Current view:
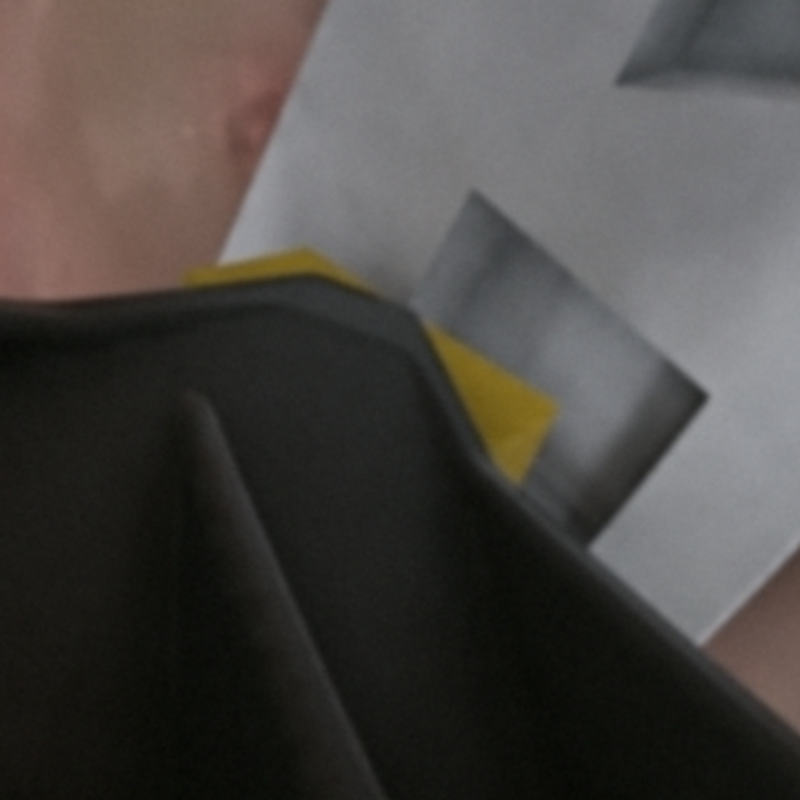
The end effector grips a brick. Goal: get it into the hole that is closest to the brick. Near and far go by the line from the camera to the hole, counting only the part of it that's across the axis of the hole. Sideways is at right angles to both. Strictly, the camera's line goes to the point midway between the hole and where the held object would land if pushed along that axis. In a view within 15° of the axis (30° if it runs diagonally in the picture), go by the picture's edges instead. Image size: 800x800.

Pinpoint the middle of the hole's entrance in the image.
[513, 400]
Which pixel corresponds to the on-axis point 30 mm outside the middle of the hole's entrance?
[314, 501]
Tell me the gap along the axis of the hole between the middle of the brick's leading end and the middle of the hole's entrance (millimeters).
13.4 mm
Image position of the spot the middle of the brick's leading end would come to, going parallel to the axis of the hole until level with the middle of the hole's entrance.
[450, 410]
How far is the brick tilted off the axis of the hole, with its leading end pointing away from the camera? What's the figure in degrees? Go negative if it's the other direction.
10.9
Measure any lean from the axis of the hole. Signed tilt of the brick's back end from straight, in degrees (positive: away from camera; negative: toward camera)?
-10.9°
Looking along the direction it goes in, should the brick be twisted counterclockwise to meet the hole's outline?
No.
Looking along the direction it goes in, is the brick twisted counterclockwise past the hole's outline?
Yes.
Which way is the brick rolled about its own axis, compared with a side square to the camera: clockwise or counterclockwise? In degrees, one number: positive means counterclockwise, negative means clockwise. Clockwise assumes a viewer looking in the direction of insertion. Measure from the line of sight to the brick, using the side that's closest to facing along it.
33.2
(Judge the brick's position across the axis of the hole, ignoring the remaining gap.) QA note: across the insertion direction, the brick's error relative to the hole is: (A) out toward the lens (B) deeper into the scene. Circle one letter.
B
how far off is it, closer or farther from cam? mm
farther, 8.8 mm
